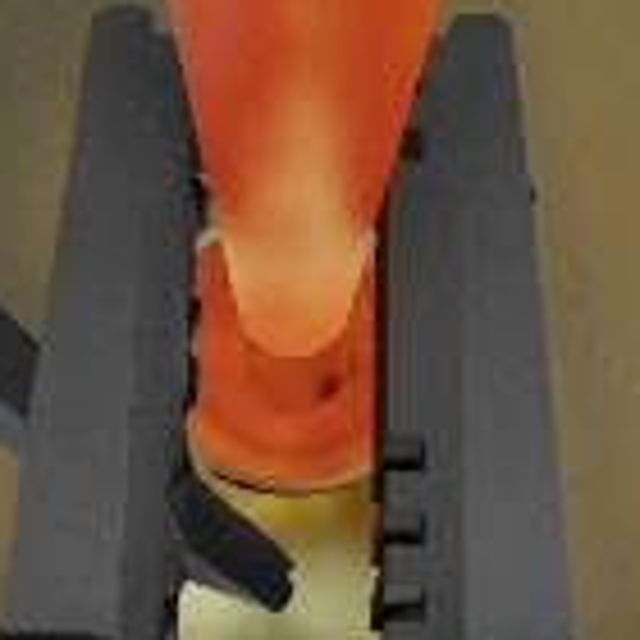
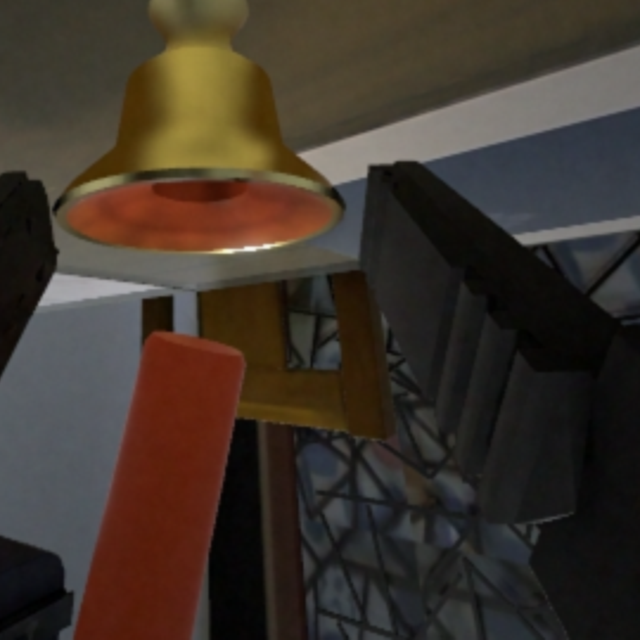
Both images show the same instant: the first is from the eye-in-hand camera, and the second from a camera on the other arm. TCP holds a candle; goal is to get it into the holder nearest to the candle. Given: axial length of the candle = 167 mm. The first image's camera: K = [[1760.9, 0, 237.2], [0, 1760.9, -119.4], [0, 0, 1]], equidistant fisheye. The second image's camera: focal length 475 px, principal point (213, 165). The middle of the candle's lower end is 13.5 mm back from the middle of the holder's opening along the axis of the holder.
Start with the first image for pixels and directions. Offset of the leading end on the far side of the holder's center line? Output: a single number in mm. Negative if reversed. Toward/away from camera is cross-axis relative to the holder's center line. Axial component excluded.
-0.5

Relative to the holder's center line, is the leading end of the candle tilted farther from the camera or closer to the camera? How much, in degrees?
16° farther

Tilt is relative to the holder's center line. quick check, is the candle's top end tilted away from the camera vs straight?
no
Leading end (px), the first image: (293, 303)
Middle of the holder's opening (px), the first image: (294, 344)
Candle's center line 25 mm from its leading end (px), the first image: (294, 274)
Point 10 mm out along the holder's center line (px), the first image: (296, 312)
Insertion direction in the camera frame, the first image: [0.01, 0.58, 0.81]
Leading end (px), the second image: (197, 342)
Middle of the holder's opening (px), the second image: (200, 225)
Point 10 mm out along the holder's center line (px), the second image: (201, 309)
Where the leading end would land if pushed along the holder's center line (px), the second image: (196, 225)
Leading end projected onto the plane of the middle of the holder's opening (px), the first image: (291, 348)

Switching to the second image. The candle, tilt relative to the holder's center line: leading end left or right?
Right
